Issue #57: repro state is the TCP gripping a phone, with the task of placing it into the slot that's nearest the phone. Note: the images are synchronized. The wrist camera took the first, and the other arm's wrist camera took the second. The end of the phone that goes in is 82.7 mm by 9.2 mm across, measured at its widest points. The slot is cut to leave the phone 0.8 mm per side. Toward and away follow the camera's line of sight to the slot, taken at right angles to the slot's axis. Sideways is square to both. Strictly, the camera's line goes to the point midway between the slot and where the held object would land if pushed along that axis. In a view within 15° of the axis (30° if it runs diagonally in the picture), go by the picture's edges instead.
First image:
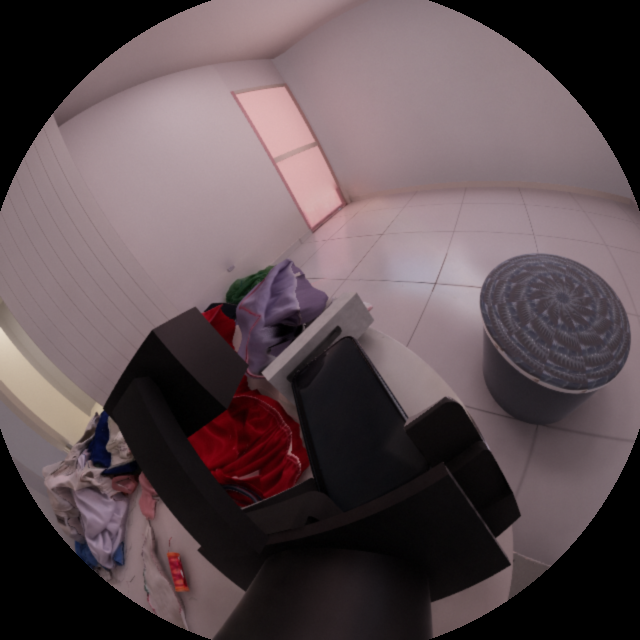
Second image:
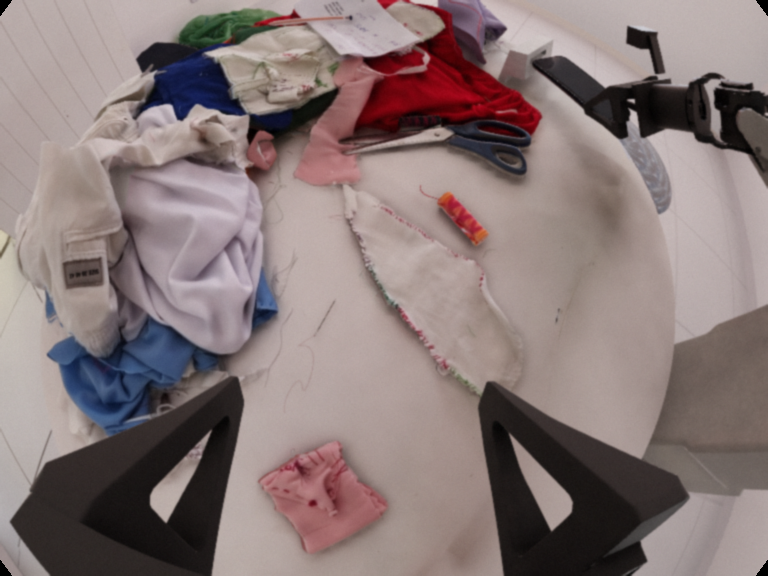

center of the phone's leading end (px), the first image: [320, 356]
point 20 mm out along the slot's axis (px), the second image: [549, 60]
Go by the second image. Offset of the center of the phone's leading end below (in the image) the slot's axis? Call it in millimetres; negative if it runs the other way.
0
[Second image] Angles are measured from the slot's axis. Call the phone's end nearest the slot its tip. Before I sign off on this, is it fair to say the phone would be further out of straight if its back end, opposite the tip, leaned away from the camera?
No
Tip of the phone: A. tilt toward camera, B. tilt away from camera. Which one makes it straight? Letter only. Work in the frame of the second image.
A
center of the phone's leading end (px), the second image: [545, 59]
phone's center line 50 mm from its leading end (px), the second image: [567, 75]
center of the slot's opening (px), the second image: [538, 56]
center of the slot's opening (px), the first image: [315, 353]
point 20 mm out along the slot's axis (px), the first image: [324, 358]
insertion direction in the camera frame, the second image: [-0.76, -0.51, 0.41]
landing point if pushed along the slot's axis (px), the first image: [314, 354]
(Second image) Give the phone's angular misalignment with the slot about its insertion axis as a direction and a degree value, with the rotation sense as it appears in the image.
anticlockwise 6 deg
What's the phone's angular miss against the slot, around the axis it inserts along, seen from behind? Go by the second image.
6 degrees counterclockwise
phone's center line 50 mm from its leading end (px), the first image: [334, 389]
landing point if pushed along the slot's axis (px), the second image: [538, 56]
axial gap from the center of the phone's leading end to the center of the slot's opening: 13 mm
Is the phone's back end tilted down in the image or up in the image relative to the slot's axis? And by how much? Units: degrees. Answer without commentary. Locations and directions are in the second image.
down, 17°
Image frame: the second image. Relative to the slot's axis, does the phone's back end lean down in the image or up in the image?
down
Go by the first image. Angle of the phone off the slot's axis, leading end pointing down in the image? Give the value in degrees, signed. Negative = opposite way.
-26
